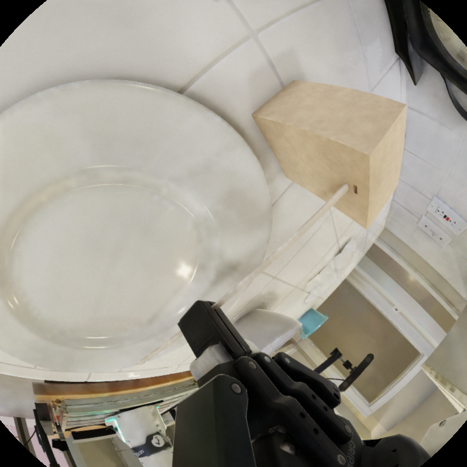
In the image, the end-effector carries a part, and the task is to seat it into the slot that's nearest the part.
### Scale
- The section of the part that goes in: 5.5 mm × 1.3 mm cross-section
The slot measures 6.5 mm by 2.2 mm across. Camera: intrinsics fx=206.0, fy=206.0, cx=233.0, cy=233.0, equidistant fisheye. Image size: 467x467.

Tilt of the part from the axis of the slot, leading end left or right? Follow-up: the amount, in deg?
right, 4 deg
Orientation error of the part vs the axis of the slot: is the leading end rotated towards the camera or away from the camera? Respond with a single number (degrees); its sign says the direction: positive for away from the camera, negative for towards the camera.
-7
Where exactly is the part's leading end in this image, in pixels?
[347, 185]
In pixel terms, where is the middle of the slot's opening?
[355, 189]
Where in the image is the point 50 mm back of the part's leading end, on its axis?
[272, 258]
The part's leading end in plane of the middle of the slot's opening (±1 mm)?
yes
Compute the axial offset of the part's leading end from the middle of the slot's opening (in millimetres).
0.8 mm
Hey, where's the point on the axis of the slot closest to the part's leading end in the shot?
[354, 190]
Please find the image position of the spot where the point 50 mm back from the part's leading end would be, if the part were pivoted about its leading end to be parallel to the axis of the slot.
[276, 264]
